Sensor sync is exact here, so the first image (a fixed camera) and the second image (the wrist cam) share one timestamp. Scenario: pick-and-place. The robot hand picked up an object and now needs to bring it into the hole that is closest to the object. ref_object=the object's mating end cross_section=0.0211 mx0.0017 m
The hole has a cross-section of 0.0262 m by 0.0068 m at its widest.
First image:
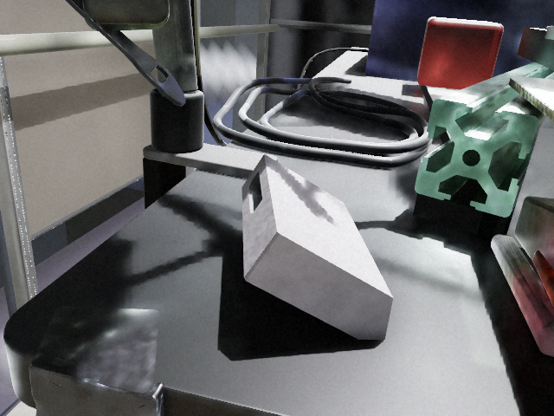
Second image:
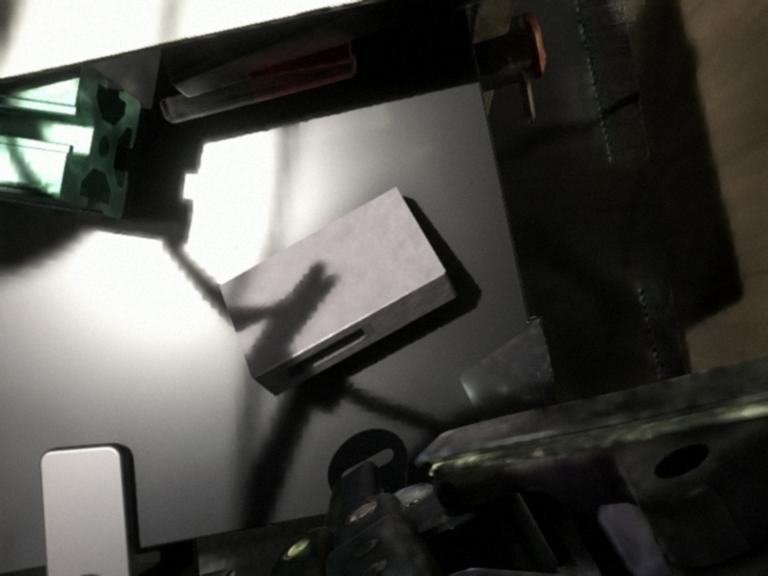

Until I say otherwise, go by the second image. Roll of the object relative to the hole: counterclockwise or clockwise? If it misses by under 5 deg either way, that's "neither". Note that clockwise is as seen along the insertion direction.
neither
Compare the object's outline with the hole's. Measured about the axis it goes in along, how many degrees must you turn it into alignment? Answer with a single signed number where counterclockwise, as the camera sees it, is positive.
+2 degrees
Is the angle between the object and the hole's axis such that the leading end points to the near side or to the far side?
Far side
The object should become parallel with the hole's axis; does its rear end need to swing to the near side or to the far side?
Far side
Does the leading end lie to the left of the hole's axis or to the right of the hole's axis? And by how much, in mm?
Left, 1.5 mm
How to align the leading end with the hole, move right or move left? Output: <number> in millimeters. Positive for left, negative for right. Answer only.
-1.5
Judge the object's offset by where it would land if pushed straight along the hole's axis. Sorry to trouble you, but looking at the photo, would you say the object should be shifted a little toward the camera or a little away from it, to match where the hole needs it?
away
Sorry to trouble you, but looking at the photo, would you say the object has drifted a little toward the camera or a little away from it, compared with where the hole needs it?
toward
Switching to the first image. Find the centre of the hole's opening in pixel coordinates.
(254, 192)
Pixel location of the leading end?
(184, 103)
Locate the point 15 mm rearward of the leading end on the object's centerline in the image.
(146, 64)
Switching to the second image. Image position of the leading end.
(355, 435)
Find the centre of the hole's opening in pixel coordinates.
(326, 353)
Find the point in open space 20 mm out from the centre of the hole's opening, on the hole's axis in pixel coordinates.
(351, 410)
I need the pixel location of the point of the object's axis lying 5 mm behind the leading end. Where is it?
(361, 449)
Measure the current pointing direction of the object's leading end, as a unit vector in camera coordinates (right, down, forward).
[-0.32, -0.59, 0.74]
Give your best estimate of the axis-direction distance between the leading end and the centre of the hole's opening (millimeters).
33.1 mm
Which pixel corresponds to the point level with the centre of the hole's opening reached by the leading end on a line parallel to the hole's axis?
(312, 334)
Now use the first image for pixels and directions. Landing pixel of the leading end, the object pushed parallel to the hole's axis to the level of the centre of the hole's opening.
(277, 160)
